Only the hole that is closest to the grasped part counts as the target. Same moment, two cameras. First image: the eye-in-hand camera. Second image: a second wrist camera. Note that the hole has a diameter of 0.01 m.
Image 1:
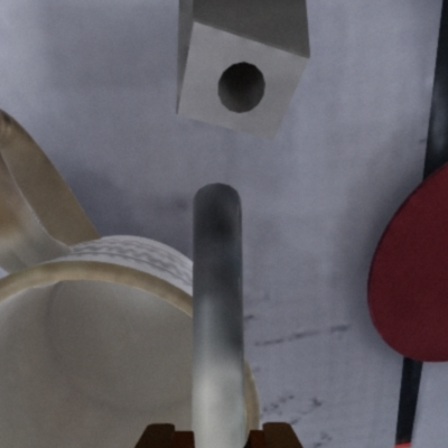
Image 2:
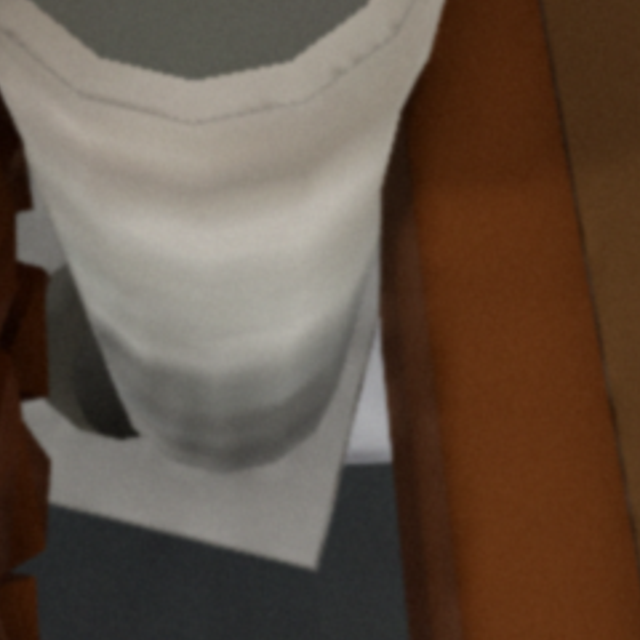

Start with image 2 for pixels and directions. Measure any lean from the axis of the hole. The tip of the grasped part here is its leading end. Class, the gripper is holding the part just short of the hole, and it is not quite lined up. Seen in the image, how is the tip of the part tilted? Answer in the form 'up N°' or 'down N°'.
down 4°
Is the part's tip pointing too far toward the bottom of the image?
Yes
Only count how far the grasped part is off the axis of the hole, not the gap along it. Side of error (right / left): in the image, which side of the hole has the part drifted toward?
Right
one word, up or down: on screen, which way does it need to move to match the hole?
up
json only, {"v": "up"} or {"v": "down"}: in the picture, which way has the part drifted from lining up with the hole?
{"v": "down"}
